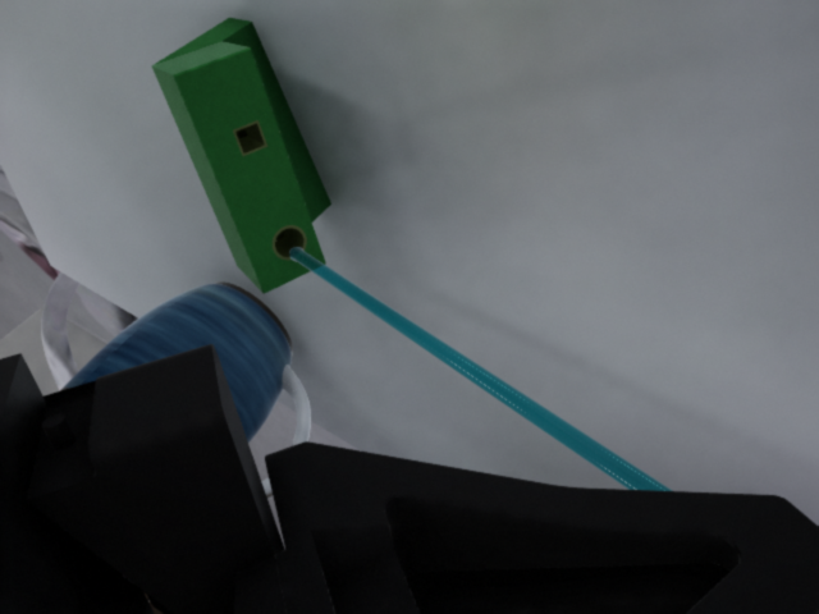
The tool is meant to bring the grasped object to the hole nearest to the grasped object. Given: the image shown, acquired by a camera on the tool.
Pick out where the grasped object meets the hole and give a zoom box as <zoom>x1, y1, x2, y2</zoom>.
<zoom>220, 200, 350, 330</zoom>
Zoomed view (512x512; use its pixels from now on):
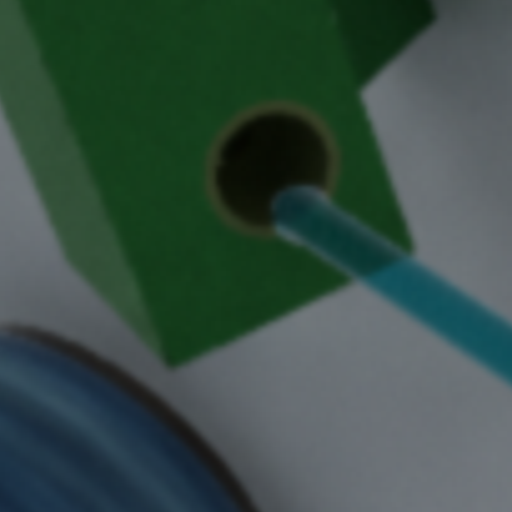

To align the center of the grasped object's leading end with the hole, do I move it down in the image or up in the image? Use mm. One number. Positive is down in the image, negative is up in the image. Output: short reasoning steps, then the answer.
Leading end at (289, 205), hole at (272, 170)
Gap along the axis ≈ 0.8 mm
Pushed straight in, it lands at (286, 203)
Its miss has a component of 35.0 px down in the image
Scale that way ≈ 11.35 px/mm
Offset = 35.0 / 11.35 = 3.1 mm
Answer: -3.1

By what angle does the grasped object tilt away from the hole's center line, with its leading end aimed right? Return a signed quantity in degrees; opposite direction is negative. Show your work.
Leading end at (289, 205)
30 mm back along its center line: (453, 314)
If it were straight, that would be at (432, 323)
The difference has a component of 21.4 px right
At about 12.48 px/mm, that's 21.4 / 12.48 = 1.7 mm
Its rear end leans asin(1.7 / 30) = 3° that way, so its leading end points left
Answer: -3

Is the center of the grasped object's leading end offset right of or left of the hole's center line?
Right
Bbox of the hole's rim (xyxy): [215, 112, 328, 226]
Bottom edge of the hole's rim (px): (277, 226)
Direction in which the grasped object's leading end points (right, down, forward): [-0.54, -0.33, 0.77]
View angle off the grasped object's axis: 29°
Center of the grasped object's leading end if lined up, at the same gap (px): (276, 172)
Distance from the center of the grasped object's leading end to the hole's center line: 3.2 mm
